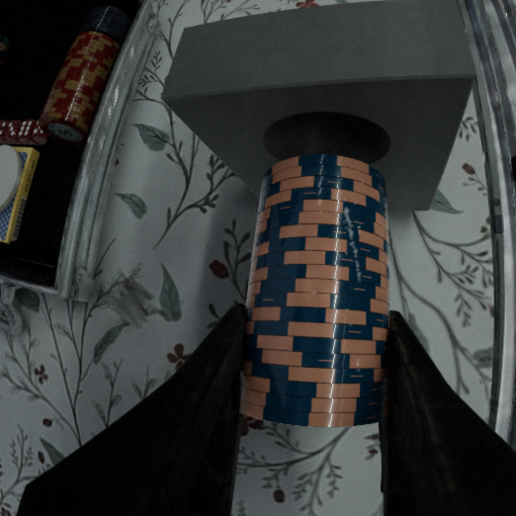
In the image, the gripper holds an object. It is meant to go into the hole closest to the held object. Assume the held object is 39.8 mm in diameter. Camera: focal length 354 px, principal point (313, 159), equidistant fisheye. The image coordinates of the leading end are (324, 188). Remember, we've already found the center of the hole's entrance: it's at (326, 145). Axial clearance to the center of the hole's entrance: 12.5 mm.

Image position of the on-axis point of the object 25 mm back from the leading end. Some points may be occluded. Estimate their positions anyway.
(320, 263)
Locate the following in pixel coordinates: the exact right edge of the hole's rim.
(390, 148)
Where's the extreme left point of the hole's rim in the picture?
(262, 143)
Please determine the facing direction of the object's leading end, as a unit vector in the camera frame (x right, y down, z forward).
[0.06, -0.84, 0.54]
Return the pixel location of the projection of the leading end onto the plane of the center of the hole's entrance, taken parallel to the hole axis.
(325, 153)
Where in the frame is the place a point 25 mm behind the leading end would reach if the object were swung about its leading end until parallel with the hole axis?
(320, 266)
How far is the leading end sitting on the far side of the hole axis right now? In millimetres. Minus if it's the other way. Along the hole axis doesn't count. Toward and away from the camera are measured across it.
6
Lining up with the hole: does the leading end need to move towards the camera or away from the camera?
Towards
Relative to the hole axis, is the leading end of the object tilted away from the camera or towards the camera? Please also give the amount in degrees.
9 degrees away
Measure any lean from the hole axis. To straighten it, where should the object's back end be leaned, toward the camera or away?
It should be leaned away from the camera.
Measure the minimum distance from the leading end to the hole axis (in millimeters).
6
